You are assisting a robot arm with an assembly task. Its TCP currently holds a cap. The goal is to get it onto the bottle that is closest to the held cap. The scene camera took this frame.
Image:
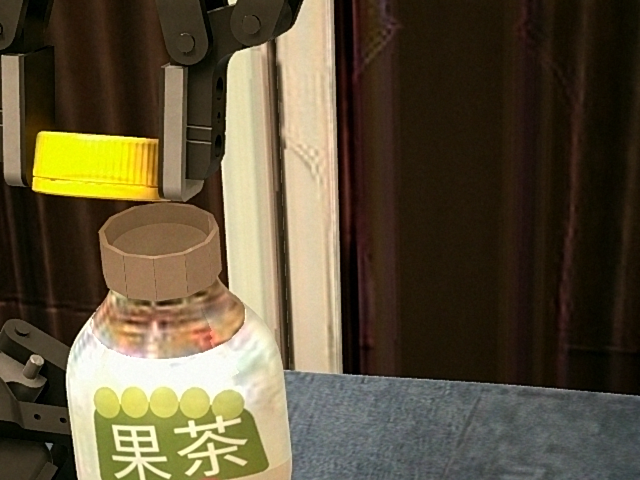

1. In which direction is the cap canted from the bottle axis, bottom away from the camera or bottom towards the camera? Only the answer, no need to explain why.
towards
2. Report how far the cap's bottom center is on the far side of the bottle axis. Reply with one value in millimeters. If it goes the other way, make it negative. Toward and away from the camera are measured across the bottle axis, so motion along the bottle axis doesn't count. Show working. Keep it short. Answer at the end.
Bottom at (102, 195), bottle at (158, 229)
Gap along the axis ≈ 9.7 mm
Pushed straight on, it lands at (105, 226)
Its miss has a component of 8.1 px away from the camera
Scale that way ≈ 1.64 px/mm
Offset = 8.1 / 1.64 = 4.9 mm
Answer: 4.9
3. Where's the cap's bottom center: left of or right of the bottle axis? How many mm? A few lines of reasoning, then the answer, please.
Bottom at (102, 195), bottle at (158, 229)
Gap along the axis ≈ 9.7 mm
Pushed straight on, it lands at (105, 226)
Its miss has a component of 52.4 px left
Scale that way ≈ 3.56 px/mm
Offset = 52.4 / 3.56 = 14.7 mm
Answer: left, 14.7 mm
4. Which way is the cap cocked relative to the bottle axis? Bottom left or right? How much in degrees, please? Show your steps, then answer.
Bottom at (102, 195)
10 mm back along its center line: (105, 160)
If it were straight, that would be at (99, 163)
The difference has a component of 5.8 px right
At about 3.61 px/mm, that's 5.8 / 3.61 = 1.6 mm
Its back end leans asin(1.6 / 10) = 9° that way, so its bottom points left
Answer: left, 9°
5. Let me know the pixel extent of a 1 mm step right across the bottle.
3.6
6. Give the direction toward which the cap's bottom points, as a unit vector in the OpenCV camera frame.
[-0.07, 1.00, 0.06]
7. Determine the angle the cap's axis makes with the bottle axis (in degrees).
26°
